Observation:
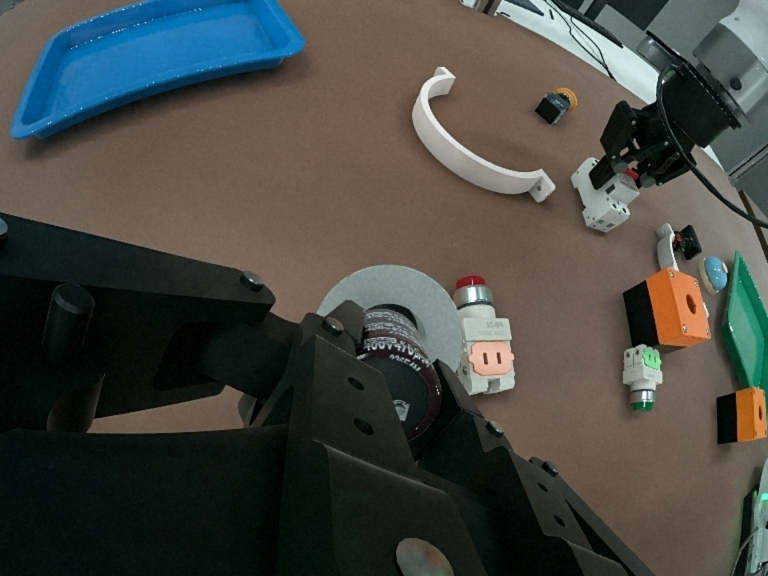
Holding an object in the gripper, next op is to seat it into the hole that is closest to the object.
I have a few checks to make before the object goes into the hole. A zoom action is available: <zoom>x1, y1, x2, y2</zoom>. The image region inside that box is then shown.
<zoom>310, 250, 470, 410</zoom>
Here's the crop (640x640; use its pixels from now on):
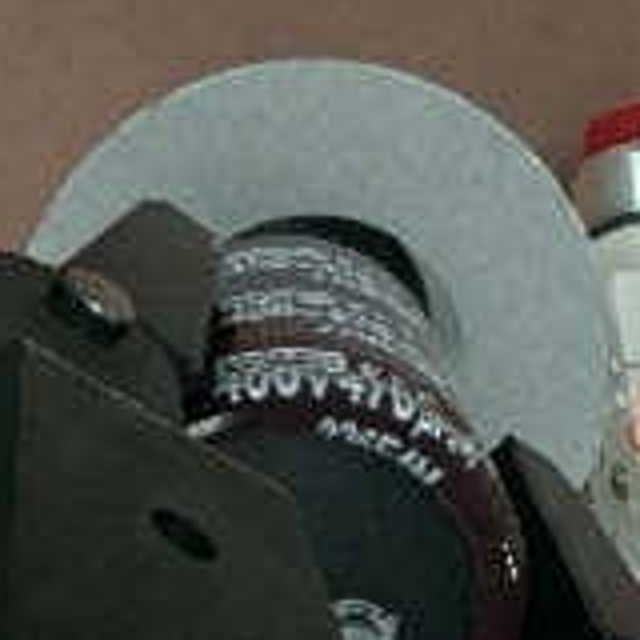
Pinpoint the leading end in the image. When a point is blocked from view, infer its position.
[282, 390]
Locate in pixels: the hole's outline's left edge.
[157, 369]
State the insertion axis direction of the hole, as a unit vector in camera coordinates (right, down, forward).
[-0.03, -0.02, 1.00]
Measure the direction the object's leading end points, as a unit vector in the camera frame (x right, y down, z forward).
[-0.02, -0.14, 0.99]
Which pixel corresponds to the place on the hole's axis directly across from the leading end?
[320, 396]
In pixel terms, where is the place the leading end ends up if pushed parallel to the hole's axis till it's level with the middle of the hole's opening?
[279, 363]
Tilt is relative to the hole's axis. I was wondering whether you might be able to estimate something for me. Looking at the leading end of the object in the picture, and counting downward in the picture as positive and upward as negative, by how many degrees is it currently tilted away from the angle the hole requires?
-7°
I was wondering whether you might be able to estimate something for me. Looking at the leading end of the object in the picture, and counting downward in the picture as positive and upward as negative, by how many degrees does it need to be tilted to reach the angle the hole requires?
+7°
